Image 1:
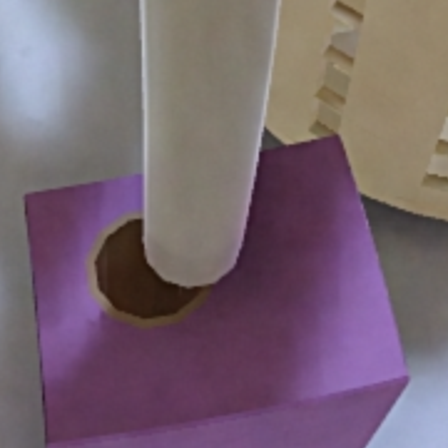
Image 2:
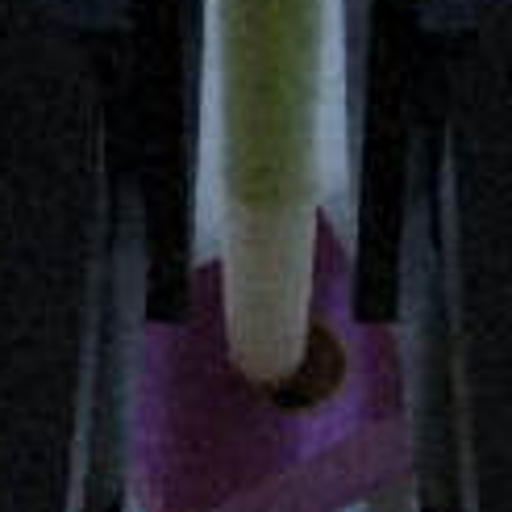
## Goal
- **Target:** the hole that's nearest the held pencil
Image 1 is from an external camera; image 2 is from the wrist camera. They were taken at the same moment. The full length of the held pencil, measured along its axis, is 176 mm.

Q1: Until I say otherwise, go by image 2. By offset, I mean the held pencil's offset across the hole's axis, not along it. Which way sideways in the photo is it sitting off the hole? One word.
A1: left

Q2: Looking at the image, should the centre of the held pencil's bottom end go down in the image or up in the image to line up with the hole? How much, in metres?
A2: 0.0003 m down

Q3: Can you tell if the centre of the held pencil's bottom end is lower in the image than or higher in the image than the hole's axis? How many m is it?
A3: 0.0003 m higher

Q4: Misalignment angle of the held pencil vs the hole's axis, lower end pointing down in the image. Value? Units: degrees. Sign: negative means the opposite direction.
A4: -2
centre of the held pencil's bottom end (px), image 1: [191, 252]
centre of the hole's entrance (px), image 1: [151, 266]
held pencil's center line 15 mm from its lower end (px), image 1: [202, 135]
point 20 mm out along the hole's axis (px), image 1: [154, 121]
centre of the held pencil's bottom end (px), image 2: [266, 349]
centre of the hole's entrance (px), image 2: [298, 364]
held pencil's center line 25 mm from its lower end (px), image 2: [267, 287]
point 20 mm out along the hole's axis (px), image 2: [302, 311]
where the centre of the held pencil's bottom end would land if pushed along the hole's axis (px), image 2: [266, 361]
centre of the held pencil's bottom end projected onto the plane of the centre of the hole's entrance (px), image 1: [188, 279]
